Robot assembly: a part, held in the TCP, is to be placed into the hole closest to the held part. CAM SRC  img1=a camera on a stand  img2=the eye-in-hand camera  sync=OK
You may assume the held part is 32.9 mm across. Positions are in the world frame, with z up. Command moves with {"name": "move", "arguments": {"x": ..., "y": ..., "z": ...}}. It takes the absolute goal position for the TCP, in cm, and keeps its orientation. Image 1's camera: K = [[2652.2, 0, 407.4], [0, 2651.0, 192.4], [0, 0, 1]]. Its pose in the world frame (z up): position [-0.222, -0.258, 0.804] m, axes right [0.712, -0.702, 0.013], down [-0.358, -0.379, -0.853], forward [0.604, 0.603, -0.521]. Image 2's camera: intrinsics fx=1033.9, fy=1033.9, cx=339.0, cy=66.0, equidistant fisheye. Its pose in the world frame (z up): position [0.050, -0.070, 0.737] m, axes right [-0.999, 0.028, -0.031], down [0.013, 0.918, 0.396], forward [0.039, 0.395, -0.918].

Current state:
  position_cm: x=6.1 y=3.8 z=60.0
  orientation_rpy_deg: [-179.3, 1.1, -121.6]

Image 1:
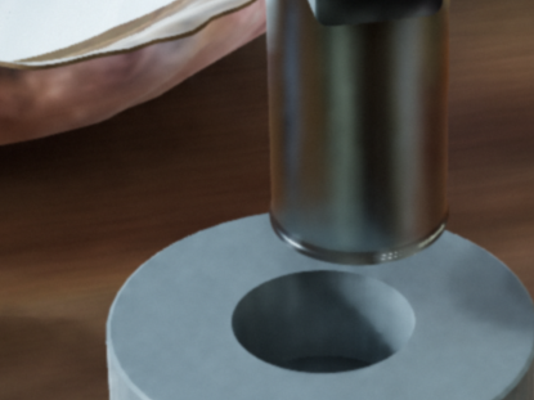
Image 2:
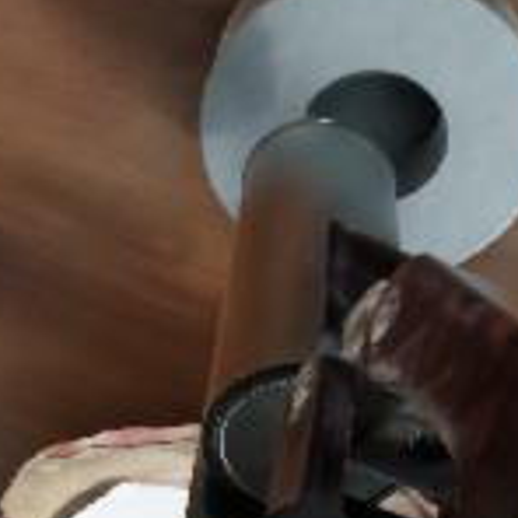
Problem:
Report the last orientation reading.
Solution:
[-179.3, 1.1, -121.6]
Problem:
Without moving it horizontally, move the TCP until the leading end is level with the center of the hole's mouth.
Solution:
{"name": "move", "arguments": {"x": 6.1, "y": 3.8, "z": 58.3}}
